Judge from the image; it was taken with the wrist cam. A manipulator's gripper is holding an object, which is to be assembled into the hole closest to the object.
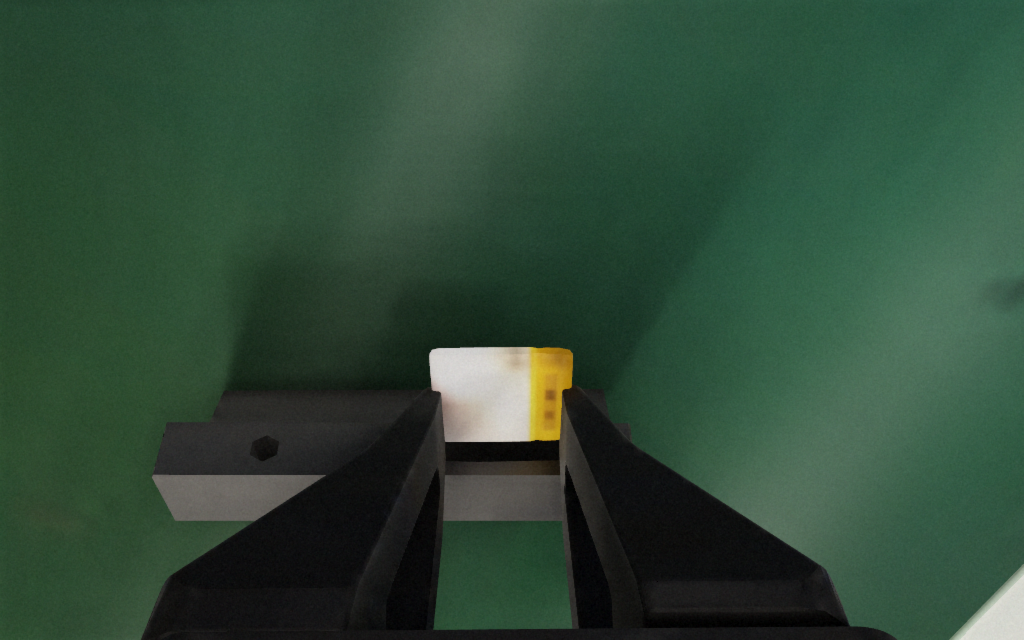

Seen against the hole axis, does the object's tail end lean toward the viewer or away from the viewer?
away

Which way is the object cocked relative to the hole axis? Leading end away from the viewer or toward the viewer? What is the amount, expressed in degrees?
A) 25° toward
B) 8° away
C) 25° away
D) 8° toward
D

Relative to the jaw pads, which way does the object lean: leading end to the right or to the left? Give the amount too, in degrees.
0°

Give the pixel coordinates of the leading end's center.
(502, 438)

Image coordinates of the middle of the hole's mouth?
(499, 448)

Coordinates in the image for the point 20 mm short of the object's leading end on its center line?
(501, 359)

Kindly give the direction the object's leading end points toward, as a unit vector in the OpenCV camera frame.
[0.01, 0.75, 0.67]

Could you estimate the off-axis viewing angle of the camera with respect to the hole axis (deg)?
32°

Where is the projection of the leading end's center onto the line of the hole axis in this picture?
(500, 439)

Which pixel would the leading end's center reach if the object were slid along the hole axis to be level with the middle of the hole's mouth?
(502, 447)

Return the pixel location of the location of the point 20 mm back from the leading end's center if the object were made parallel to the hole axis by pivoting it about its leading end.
(503, 371)
